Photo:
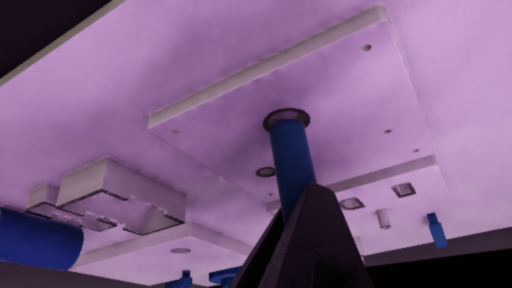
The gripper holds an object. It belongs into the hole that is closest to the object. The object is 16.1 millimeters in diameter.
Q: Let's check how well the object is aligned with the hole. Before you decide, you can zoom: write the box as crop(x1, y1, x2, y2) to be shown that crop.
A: crop(210, 70, 360, 220)
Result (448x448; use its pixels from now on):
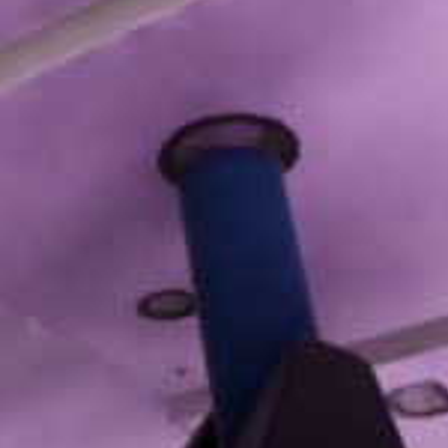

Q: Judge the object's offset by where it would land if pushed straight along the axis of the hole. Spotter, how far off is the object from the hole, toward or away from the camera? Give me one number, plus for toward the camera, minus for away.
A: +1.8 mm

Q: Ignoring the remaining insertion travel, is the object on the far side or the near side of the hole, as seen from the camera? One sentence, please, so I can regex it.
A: It is on the near side.

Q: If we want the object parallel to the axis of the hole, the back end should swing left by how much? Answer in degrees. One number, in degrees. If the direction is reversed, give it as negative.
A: 3.1

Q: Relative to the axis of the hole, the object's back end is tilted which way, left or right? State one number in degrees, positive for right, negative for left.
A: 3.1

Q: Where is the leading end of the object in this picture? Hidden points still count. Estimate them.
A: [228, 176]

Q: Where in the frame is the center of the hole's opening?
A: [227, 156]

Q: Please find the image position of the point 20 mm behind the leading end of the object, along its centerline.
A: [251, 291]

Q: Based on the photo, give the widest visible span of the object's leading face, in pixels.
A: 107

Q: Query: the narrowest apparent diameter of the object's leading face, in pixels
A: 60

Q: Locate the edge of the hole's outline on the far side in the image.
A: [231, 187]

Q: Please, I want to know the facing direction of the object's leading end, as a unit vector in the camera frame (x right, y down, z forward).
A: [-0.11, -0.83, 0.54]

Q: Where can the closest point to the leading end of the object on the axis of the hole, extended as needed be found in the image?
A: [231, 182]

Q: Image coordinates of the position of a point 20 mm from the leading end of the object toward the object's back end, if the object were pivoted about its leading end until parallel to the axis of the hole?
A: [243, 293]

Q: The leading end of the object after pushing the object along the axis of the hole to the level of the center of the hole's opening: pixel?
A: [225, 150]
